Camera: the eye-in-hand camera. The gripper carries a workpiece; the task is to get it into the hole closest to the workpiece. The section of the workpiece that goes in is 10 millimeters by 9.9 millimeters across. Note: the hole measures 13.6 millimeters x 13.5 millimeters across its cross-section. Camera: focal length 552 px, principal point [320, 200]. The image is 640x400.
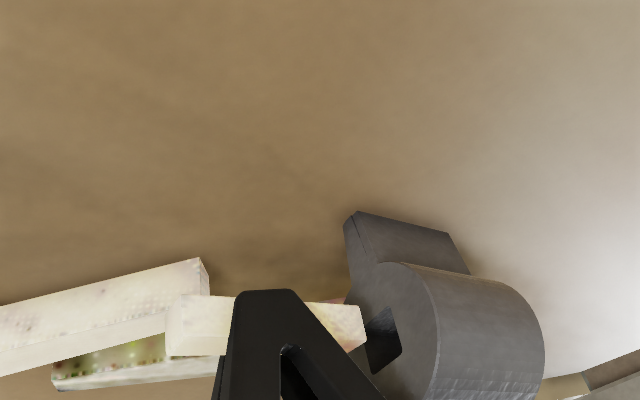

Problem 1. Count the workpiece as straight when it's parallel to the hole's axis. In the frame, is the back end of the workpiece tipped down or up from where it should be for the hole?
down
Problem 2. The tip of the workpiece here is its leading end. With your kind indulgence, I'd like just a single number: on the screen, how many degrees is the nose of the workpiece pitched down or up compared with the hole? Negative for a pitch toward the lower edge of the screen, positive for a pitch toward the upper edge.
+4°
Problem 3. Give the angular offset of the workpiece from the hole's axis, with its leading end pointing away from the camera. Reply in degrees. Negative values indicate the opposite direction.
-2
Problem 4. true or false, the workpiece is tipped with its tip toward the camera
true
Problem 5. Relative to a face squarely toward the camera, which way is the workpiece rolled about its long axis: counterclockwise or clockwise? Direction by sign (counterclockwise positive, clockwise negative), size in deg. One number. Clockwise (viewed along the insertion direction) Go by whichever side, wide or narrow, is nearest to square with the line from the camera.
24
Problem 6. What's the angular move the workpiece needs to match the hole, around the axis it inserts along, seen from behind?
4 degrees counterclockwise
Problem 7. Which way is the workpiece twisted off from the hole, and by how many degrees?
Clockwise, 4°
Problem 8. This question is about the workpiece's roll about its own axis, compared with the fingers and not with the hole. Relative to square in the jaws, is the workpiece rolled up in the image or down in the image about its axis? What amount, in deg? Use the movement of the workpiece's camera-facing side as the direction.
down, 1 degree
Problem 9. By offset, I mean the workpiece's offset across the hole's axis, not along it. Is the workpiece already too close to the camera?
No
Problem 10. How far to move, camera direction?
1.7 mm toward the camera.
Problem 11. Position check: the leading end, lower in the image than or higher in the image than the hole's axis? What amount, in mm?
higher, 2.0 mm
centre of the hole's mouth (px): [380, 340]
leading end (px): [355, 329]
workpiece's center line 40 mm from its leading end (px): [203, 325]
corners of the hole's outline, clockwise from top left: [360, 328], [389, 304], [403, 353], [371, 376]
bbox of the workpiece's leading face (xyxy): [343, 304, 369, 354]
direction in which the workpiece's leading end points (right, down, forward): [0.86, 0.14, 0.49]
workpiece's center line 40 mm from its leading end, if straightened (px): [207, 313]
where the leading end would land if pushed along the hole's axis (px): [377, 331]
